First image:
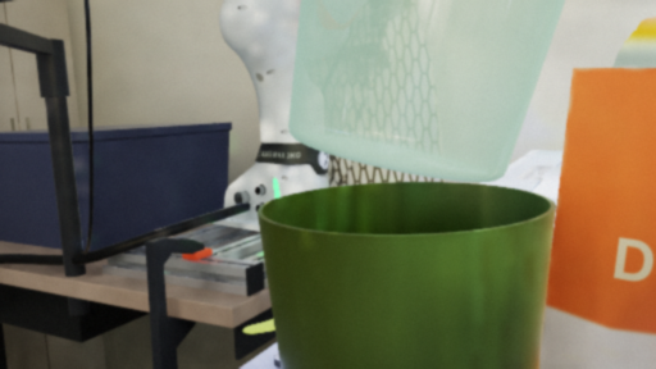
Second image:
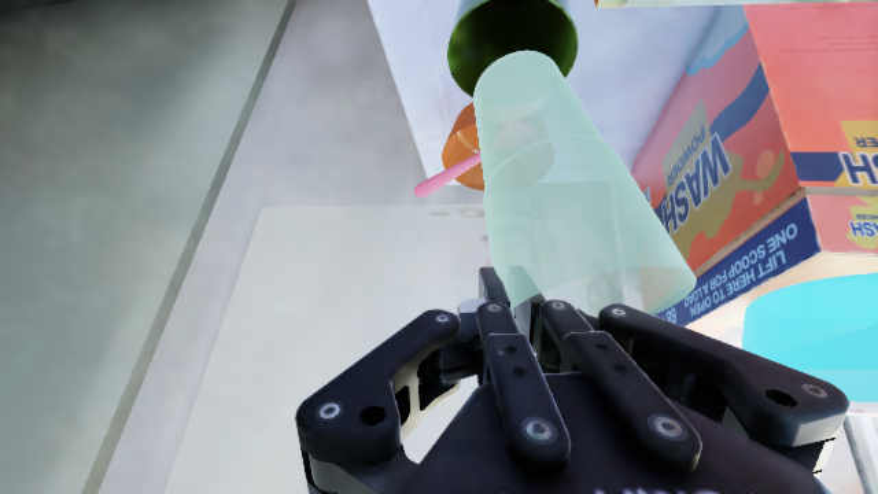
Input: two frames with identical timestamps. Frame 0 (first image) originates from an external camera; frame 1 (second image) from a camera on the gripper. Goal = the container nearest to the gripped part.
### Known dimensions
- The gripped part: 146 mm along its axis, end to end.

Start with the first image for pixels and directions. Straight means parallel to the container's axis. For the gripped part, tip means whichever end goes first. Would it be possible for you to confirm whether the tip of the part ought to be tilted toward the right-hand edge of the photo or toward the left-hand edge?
It ought to be tilted toward the right-hand edge.
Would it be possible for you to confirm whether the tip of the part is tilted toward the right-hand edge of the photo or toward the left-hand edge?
It is tilted toward the left-hand edge.
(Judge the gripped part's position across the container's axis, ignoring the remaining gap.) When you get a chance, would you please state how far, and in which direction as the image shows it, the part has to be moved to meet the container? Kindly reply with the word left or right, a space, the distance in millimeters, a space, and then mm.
right 1.7 mm
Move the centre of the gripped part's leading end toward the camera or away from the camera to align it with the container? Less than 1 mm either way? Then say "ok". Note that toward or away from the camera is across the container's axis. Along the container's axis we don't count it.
Away
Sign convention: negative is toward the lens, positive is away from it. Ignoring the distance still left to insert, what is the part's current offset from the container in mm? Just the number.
-12.4
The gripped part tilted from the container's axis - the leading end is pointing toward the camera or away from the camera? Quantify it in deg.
Away, 1 degree
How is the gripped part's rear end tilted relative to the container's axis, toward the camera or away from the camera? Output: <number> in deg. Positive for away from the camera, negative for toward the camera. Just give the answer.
-1
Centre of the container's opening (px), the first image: [401, 203]
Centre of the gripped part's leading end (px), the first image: [393, 156]
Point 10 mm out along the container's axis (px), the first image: [400, 166]
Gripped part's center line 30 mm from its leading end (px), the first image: [420, 32]
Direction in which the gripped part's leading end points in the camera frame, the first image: [-0.19, 0.96, 0.19]
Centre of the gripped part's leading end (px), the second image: [515, 90]
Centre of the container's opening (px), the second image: [510, 57]
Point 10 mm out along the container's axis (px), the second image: [510, 69]
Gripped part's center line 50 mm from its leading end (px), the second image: [535, 147]
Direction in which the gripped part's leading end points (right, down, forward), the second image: [-0.12, -0.85, 0.51]
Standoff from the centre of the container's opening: 14.0 mm
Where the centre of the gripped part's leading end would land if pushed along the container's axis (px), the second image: [515, 74]
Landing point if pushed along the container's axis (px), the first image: [395, 212]
